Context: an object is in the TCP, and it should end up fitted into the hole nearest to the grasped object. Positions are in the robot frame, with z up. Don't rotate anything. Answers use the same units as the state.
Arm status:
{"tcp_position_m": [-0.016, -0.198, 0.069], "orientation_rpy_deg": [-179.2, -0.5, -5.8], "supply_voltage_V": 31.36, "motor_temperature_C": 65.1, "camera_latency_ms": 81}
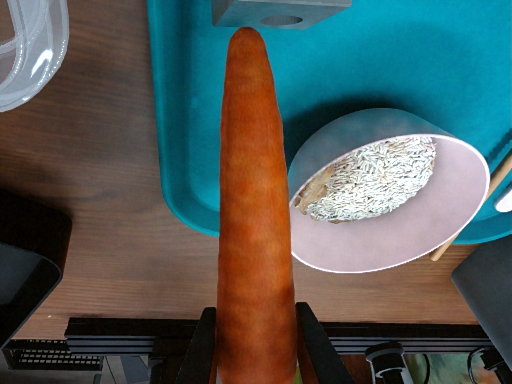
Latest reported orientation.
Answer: [-179.2, -0.5, -5.8]
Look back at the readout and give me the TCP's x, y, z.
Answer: [-0.016, -0.198, 0.069]
